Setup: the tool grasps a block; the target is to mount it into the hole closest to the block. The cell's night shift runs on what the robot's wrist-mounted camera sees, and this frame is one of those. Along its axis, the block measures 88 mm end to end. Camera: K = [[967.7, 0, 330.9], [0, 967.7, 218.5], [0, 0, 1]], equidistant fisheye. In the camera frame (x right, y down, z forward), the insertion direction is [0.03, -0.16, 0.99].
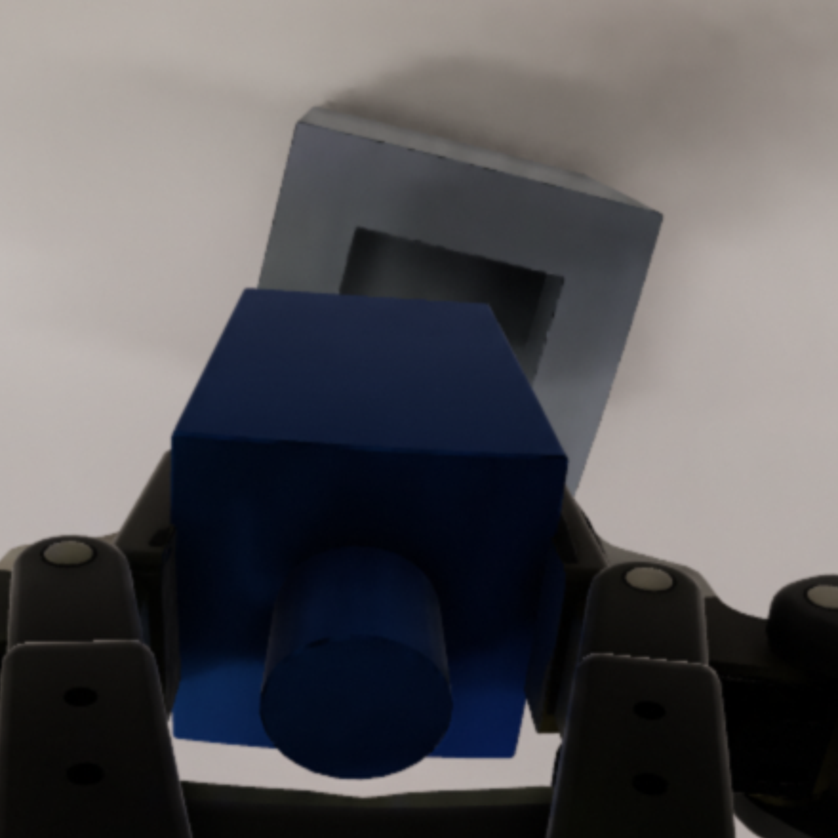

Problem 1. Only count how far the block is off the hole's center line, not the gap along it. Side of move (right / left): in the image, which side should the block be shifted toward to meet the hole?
Right
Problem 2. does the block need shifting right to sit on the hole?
yes
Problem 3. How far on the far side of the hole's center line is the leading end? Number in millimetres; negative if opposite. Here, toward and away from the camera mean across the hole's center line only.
-7
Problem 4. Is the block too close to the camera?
Yes.
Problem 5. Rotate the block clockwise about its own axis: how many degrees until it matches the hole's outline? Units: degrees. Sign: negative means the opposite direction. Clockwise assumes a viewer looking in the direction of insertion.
10.0
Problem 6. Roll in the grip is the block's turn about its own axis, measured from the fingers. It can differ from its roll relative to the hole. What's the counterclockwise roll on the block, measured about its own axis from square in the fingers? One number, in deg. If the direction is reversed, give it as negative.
-1.3
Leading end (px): (358, 411)
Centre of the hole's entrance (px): (433, 354)
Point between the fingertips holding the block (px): (356, 516)
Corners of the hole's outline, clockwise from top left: (355, 225), (564, 276), (504, 471), (304, 427)
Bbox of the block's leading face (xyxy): [235, 287, 490, 524]
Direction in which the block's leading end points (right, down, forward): [0.03, -0.16, 0.99]
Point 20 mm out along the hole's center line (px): (440, 380)
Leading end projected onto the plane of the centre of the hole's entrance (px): (358, 333)
